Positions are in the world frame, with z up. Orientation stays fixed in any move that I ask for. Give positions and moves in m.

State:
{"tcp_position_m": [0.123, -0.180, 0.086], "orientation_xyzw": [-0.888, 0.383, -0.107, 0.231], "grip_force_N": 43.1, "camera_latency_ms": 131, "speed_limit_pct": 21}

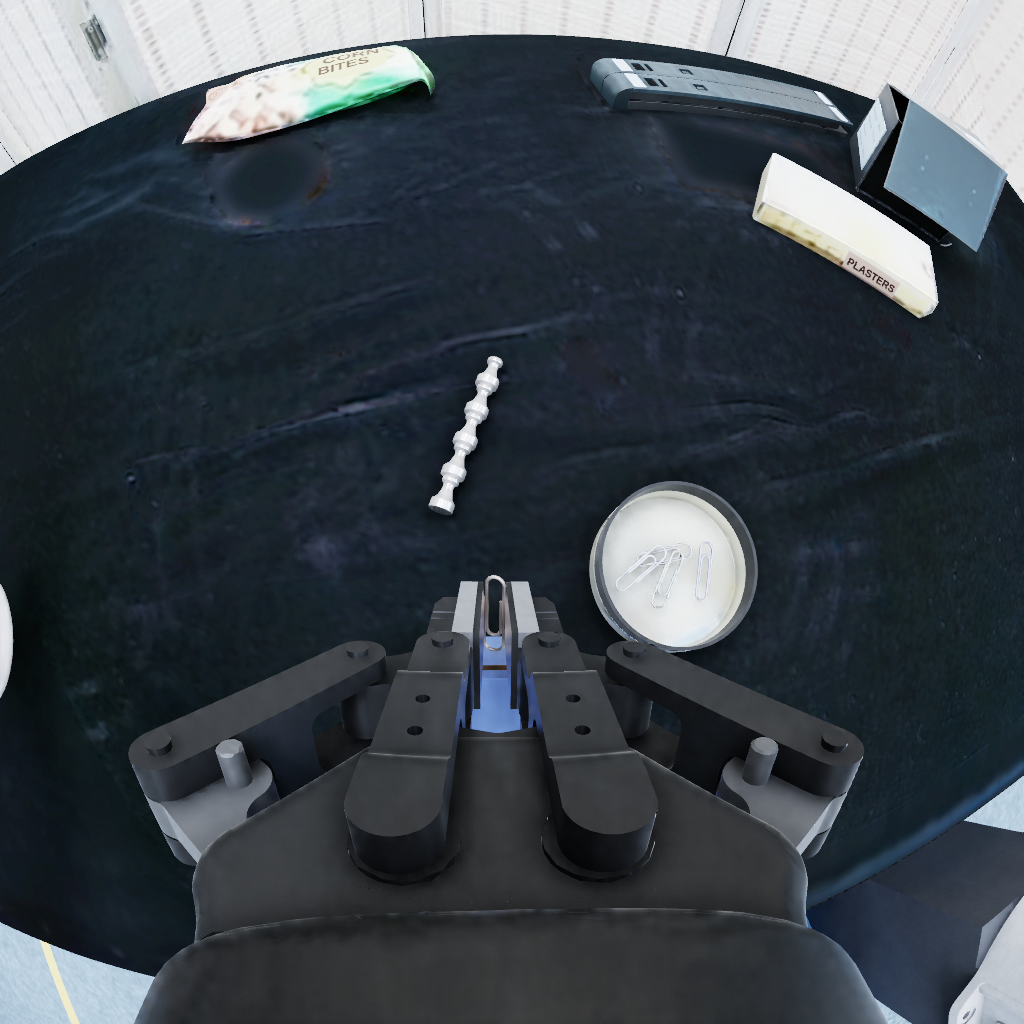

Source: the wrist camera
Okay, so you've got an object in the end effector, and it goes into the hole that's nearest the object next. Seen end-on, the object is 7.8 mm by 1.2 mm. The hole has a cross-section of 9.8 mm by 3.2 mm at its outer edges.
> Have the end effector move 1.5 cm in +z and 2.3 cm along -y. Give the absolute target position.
[0.123, -0.203, 0.101]
